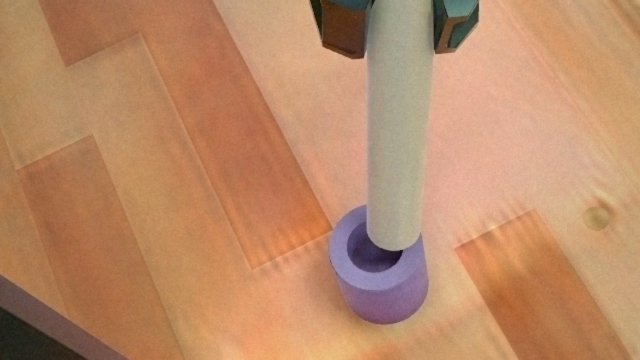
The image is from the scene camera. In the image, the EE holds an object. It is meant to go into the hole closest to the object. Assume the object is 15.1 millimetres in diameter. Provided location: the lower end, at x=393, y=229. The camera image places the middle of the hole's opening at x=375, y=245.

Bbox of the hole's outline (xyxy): [346, 219, 403, 272]
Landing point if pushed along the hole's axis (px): x=394, y=235

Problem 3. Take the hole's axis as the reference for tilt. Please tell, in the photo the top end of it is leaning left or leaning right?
right

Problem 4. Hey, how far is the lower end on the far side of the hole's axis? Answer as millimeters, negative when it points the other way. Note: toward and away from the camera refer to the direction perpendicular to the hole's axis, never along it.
+2

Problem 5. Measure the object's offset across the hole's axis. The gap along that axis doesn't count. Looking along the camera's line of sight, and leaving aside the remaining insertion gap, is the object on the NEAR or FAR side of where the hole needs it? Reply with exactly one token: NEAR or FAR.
FAR
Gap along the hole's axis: 4 mm

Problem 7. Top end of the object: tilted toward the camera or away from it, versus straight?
Away

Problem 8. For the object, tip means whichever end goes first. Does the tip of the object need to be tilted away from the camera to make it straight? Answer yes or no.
yes
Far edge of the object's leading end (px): x=387, y=208
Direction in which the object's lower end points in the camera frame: [0.04, 0.63, 0.78]
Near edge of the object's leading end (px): x=399, y=250
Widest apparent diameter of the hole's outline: 57 px
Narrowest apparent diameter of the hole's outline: 53 px
